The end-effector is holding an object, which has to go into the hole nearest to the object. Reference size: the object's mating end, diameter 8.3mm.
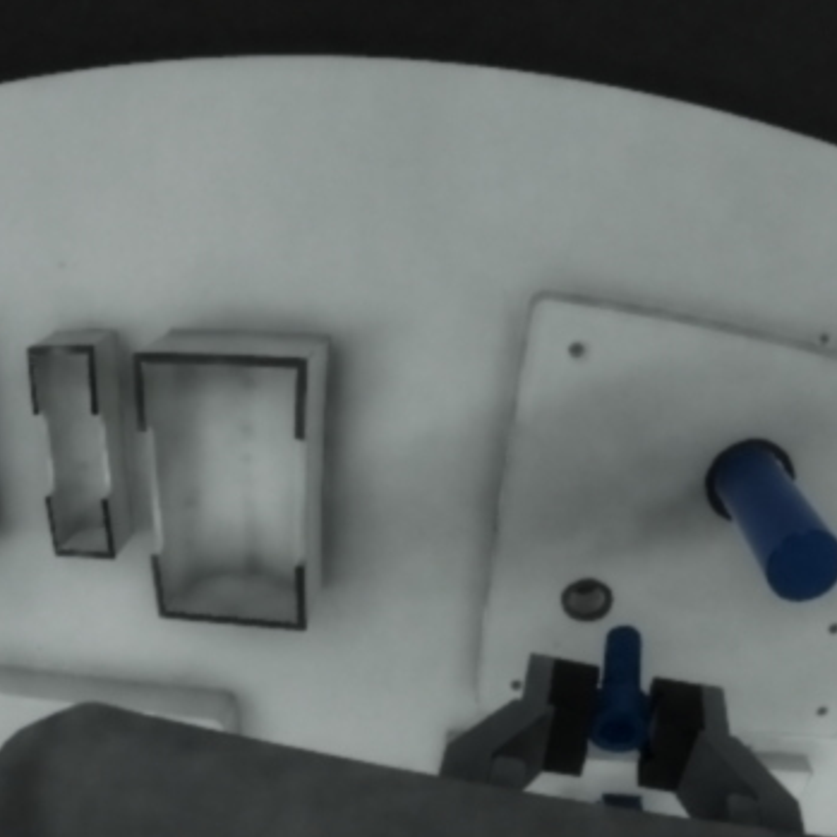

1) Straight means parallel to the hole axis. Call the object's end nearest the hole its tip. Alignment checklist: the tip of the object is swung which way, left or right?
right

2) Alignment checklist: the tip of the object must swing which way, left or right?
left

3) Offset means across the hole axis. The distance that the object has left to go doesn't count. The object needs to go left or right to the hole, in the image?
Left

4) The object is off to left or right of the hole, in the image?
Right

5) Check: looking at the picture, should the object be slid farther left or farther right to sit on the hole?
Farther left

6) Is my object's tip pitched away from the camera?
No.

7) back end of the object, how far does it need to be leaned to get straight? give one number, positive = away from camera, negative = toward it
-4°
